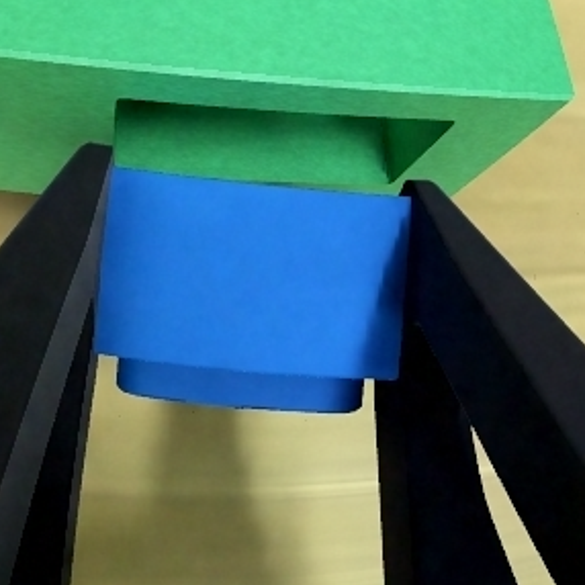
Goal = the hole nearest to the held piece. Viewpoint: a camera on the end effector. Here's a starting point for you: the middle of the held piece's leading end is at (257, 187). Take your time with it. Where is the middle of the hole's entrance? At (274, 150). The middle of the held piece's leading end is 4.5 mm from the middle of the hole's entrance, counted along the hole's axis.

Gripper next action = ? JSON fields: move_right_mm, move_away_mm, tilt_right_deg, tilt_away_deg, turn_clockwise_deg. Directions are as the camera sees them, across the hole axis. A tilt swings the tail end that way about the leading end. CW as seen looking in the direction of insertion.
{"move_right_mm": 2.1, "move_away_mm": 0.3, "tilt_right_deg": 8, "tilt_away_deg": -17, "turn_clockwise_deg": 9}
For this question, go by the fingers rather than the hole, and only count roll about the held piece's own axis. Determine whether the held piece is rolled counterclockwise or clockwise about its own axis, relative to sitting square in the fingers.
counterclockwise
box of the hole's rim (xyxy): [111, 97, 458, 184]
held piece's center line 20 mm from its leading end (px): (241, 364)
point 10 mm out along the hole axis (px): (278, 234)
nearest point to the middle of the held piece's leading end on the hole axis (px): (276, 187)
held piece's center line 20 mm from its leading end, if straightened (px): (265, 368)
